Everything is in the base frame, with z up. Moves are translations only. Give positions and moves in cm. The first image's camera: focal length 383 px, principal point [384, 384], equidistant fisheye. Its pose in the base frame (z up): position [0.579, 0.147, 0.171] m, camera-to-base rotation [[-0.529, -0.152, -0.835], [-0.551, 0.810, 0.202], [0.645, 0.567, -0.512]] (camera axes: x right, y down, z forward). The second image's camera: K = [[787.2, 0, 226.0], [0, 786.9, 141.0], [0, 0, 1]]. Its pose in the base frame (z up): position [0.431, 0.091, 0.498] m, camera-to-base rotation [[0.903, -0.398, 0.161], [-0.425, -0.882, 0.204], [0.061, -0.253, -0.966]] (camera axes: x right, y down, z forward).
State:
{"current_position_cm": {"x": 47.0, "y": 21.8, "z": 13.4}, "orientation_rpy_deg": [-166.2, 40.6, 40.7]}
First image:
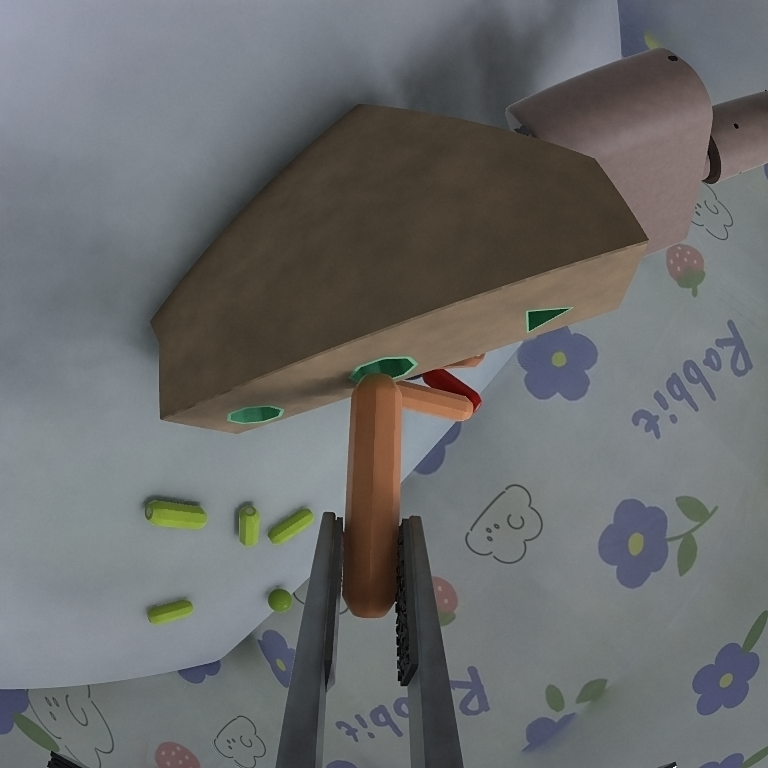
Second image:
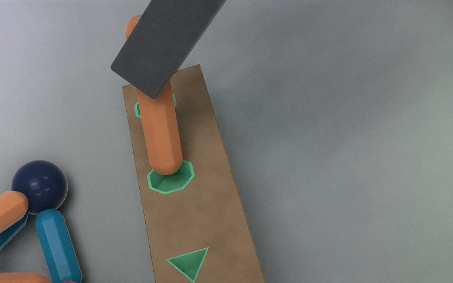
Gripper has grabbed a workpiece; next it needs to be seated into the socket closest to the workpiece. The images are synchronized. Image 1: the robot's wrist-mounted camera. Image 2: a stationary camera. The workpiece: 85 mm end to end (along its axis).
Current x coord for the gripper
47.0 cm
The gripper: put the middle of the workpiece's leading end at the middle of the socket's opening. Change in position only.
{"x": 0.0, "y": -0.3, "z": 0.0}
